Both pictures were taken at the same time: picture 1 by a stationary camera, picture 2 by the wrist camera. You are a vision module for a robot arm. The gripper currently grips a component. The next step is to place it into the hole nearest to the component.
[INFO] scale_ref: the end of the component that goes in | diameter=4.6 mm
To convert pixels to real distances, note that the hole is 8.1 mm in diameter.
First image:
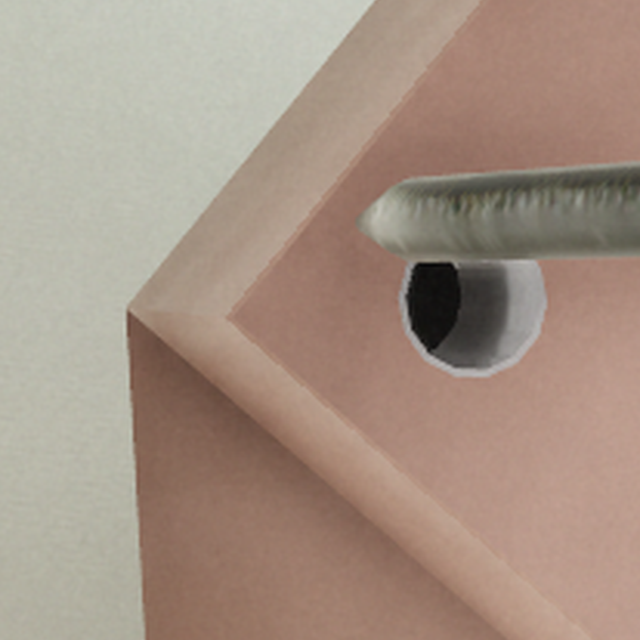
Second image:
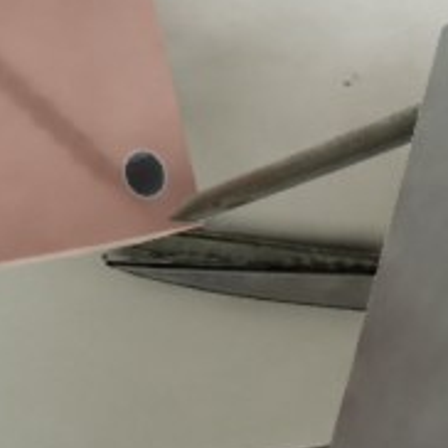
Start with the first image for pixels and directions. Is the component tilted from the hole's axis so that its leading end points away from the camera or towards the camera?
towards

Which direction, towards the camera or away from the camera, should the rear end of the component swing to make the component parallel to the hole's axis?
towards

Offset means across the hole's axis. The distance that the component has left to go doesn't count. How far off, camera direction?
7.6 mm too close to the camera.

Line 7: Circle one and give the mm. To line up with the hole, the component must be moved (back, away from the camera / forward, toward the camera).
Back, away from the camera, 7.6 mm

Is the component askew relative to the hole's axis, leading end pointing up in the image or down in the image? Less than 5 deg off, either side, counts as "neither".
neither

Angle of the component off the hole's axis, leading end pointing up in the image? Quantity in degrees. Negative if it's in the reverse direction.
-1
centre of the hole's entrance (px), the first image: (473, 300)
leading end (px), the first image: (363, 222)
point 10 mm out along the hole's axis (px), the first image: (529, 304)
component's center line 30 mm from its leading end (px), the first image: (567, 213)
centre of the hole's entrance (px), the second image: (145, 173)
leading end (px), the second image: (170, 217)
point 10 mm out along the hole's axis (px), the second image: (174, 162)
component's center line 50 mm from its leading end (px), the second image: (337, 152)
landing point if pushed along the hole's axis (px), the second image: (162, 220)
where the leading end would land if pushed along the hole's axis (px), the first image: (350, 222)

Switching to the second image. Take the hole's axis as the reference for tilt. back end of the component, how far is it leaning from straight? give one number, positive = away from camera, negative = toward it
-3°

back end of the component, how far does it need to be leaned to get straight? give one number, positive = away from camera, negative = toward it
+3°
